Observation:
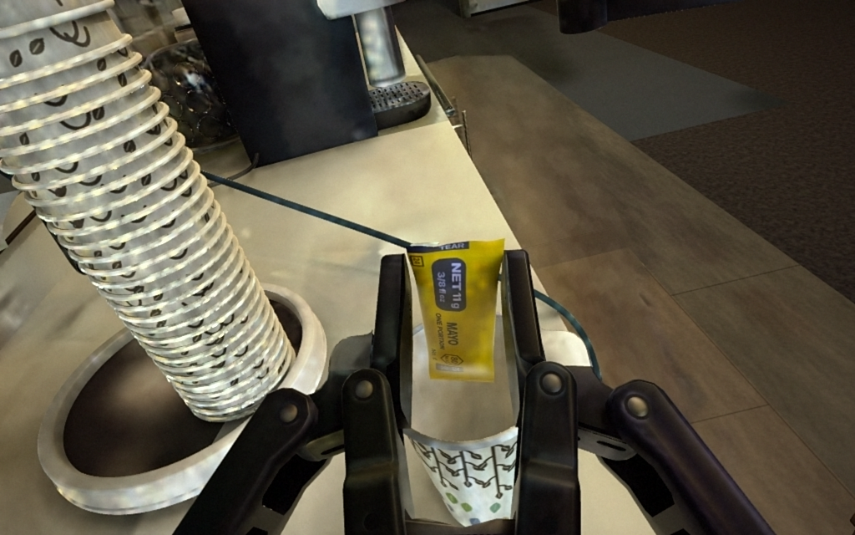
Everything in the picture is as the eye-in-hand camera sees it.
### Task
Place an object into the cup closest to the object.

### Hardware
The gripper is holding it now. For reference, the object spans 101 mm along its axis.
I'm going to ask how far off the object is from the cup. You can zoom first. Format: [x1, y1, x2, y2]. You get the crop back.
[240, 95, 680, 535]
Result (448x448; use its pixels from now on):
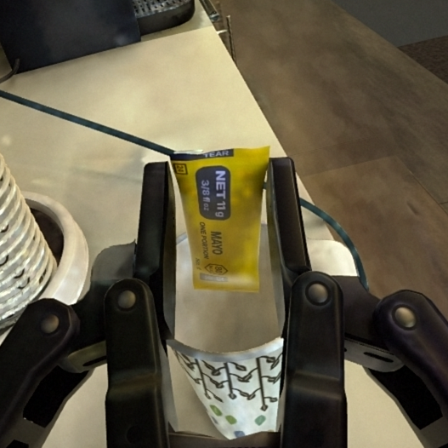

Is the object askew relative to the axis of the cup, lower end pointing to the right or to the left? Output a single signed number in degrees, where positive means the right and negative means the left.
-4

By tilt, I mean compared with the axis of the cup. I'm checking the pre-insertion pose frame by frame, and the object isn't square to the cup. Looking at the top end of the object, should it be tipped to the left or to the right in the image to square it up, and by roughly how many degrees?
To the left, about 4°

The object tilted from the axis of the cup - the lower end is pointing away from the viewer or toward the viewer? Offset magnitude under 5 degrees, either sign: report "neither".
away

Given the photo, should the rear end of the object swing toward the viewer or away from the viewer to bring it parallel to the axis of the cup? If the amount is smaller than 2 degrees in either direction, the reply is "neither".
away

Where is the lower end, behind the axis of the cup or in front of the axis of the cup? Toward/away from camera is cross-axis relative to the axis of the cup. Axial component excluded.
in front
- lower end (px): [226, 290]
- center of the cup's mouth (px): [228, 278]
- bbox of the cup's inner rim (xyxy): [148, 221, 314, 352]
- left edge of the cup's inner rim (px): [148, 295]
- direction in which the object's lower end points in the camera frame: [0.08, 0.60, 0.80]
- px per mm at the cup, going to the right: 2.0
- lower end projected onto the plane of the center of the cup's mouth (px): [229, 307]
